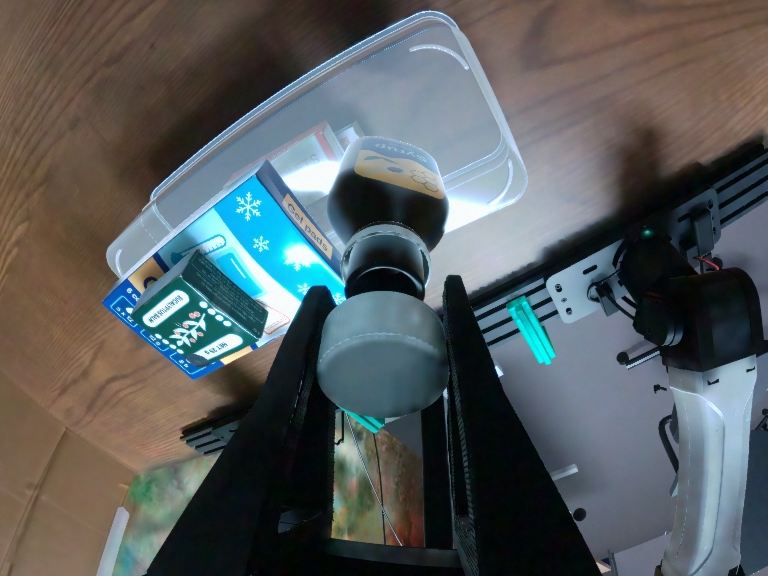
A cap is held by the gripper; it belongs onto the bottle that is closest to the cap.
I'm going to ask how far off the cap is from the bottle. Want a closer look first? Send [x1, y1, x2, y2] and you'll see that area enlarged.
[250, 140, 540, 430]
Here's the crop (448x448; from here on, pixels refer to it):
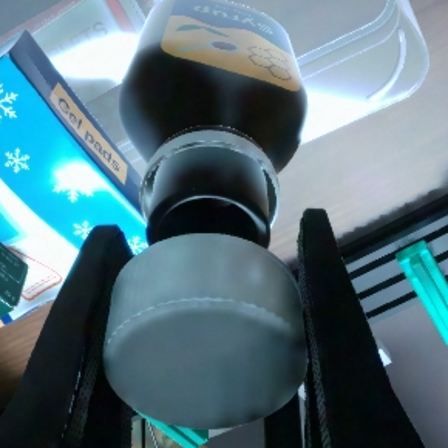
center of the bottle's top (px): (208, 239)
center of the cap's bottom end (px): (206, 308)
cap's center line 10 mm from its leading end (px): (205, 355)
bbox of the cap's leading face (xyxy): [112, 232, 301, 370]
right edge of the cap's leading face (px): (300, 310)
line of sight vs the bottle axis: 38°
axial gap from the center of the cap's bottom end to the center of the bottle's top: 24.4 mm
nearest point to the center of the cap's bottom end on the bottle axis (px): (204, 330)
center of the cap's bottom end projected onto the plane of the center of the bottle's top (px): (210, 218)
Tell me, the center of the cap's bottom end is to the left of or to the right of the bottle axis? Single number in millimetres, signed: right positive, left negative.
0.2
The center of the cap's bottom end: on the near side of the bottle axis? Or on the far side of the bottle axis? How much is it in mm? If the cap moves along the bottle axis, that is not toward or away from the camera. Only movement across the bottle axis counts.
near side, 5.2 mm
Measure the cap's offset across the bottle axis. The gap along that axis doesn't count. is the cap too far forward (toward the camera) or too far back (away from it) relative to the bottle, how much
too far forward, 5.2 mm
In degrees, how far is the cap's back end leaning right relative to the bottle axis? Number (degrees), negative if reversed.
1
